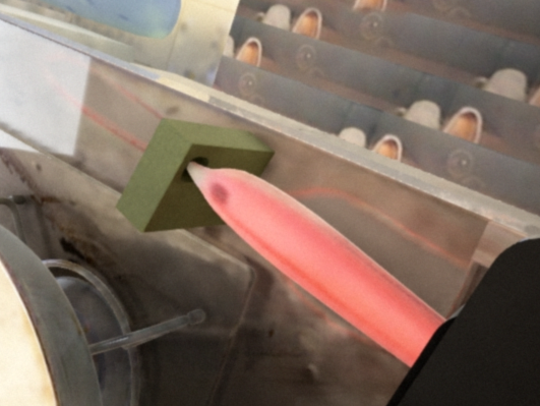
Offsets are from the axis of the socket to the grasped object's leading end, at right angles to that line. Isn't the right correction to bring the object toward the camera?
No
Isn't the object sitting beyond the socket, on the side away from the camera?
No
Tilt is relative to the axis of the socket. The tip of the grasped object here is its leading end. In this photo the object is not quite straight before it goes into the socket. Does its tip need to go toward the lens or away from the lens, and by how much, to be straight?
Toward the lens, 8.6°
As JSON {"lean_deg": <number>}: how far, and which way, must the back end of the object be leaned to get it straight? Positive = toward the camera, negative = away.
{"lean_deg": -8.6}
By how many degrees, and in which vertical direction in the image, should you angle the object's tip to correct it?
3.3° up
